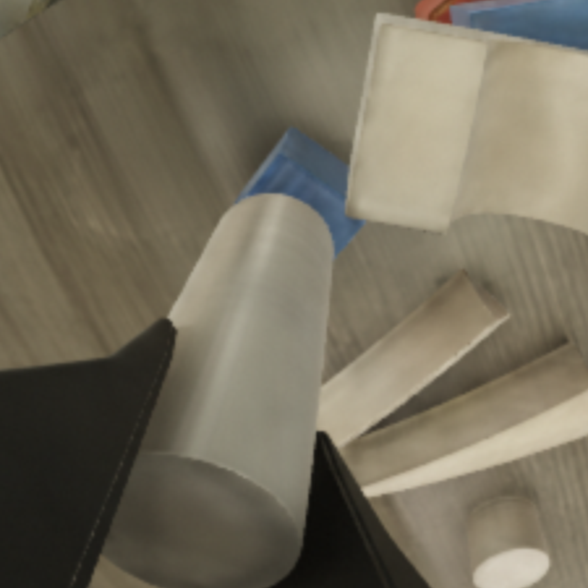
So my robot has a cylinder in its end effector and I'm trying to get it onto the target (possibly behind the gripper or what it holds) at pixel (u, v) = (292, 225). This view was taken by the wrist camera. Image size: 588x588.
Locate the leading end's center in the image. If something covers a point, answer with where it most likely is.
(273, 249)

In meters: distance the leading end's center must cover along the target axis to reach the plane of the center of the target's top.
0.014 m

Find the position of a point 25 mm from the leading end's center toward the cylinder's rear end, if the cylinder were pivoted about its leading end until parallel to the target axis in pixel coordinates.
(256, 298)

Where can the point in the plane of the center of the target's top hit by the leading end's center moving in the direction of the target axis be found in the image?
(280, 227)

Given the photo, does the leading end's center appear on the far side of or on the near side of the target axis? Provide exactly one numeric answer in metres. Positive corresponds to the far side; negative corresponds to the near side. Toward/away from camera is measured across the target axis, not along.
+0.002

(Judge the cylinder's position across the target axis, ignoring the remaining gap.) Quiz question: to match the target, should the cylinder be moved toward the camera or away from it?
Toward it

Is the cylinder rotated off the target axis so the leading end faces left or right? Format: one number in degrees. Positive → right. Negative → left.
-1
